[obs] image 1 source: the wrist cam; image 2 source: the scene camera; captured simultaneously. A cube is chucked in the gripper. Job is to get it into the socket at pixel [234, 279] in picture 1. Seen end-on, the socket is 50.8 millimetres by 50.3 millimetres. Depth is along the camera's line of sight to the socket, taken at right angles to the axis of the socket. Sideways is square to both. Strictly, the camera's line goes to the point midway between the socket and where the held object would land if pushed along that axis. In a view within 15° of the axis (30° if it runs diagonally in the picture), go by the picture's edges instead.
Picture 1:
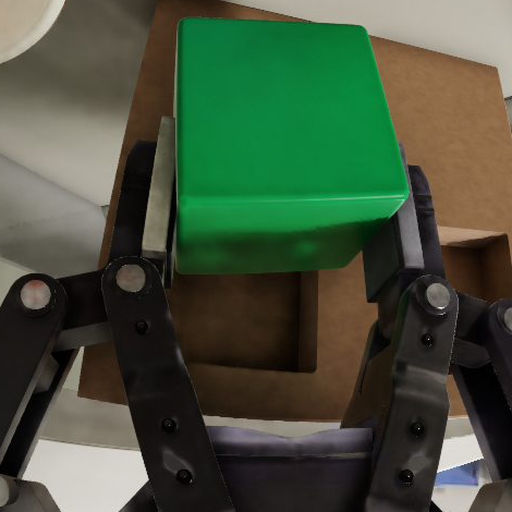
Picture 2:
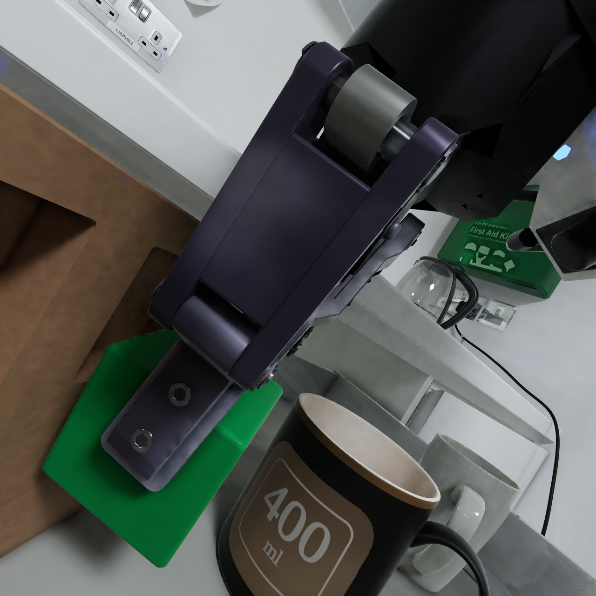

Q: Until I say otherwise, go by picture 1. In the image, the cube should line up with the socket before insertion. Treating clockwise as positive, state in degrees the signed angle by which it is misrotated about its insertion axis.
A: -9°
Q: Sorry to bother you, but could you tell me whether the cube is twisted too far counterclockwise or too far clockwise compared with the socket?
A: Counterclockwise
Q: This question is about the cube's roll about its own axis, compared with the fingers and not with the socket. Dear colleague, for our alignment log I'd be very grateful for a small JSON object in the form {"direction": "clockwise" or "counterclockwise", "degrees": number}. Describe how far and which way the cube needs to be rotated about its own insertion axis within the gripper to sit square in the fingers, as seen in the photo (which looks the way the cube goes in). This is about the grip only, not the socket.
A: {"direction": "clockwise", "degrees": 7}
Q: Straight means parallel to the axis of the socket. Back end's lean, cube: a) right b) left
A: b
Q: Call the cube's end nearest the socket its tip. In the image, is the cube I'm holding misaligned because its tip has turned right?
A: Yes
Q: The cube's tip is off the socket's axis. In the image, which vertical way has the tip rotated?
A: Down
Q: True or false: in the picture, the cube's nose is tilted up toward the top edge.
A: False
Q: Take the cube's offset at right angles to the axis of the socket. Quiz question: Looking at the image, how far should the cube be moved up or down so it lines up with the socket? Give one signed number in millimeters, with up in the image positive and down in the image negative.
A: -25.4 mm
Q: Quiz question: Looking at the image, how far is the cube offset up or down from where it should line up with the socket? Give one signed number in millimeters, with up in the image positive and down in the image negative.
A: +25.4 mm
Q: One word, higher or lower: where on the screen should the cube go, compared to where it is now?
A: lower
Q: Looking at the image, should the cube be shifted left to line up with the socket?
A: Yes
